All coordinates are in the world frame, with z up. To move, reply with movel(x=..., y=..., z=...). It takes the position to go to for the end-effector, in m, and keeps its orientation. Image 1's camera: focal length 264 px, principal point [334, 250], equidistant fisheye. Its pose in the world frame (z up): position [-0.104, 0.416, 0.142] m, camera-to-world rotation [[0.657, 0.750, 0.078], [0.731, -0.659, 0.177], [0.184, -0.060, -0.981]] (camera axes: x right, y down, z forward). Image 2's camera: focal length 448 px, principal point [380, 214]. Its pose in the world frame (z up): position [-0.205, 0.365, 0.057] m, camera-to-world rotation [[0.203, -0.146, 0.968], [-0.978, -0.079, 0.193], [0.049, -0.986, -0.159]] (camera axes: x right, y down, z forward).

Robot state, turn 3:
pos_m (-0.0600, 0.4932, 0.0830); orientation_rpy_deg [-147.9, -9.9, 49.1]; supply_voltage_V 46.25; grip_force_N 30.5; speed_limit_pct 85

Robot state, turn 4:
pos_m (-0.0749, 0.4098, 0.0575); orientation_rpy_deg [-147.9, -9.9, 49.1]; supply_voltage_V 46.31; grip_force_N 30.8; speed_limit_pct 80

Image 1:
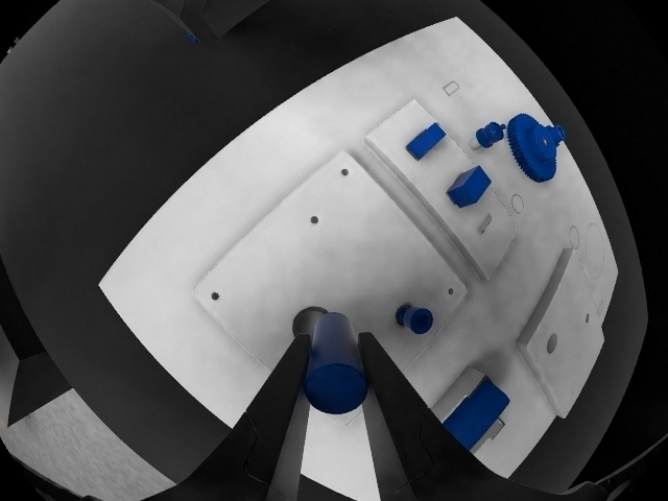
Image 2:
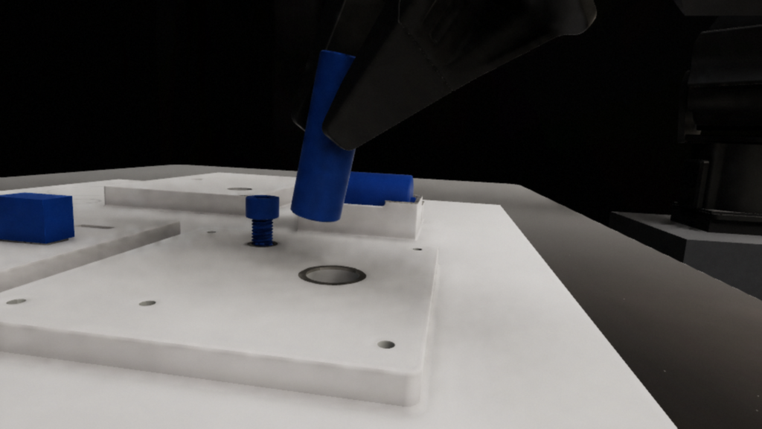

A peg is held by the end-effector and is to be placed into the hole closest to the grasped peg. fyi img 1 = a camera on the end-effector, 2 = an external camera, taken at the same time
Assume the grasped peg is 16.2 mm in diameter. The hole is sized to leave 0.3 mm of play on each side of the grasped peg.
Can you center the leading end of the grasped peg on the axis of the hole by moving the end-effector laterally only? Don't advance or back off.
movel(x=-0.0769, y=0.4027, z=0.0575)

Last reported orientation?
[-147.9, -9.9, 49.1]
